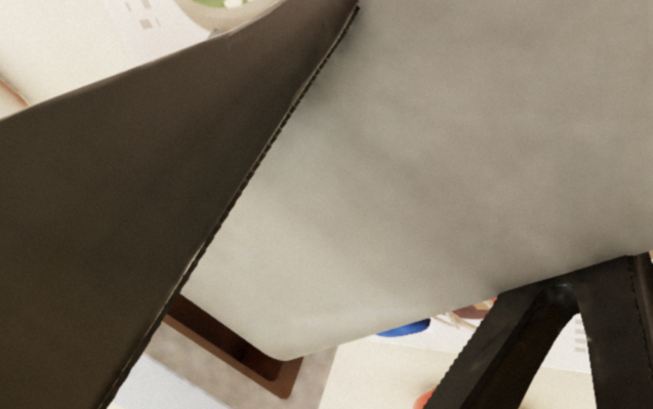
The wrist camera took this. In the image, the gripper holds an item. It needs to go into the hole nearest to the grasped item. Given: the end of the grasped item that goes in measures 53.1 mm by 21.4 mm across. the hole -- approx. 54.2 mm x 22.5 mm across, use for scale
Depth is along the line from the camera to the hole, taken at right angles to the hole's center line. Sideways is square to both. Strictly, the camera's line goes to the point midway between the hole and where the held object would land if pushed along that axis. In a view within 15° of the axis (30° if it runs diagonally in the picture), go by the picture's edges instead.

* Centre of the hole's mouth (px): (209, 293)
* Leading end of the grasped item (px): (215, 275)
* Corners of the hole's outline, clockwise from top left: (145, 201), (301, 313), (274, 385), (100, 270)
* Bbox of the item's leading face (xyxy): [115, 190, 301, 362]
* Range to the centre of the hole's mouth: 15.8 cm
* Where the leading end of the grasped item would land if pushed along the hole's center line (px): (209, 279)
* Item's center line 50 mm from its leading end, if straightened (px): (334, 206)
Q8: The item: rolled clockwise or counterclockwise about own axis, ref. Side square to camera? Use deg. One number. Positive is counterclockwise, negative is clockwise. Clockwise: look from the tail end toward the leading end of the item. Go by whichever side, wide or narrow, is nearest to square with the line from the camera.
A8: 25
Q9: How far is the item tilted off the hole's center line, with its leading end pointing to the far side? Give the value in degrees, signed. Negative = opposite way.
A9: 1
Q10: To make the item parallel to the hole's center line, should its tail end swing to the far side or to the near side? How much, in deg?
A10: Far side, 1°
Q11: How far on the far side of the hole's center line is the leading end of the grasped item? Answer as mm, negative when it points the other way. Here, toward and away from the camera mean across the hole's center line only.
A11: 2.0
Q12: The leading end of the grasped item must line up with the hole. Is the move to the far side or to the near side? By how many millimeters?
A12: Near side, 2.0 mm
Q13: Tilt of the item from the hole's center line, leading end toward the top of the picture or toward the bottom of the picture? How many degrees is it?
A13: Down, 1°
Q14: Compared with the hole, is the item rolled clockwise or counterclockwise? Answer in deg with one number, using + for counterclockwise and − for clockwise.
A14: -2
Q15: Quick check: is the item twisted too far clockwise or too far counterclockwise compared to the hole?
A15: clockwise
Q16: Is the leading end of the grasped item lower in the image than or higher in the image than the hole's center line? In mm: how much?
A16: Higher, 3.2 mm
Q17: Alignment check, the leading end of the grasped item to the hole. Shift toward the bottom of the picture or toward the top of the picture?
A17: Down
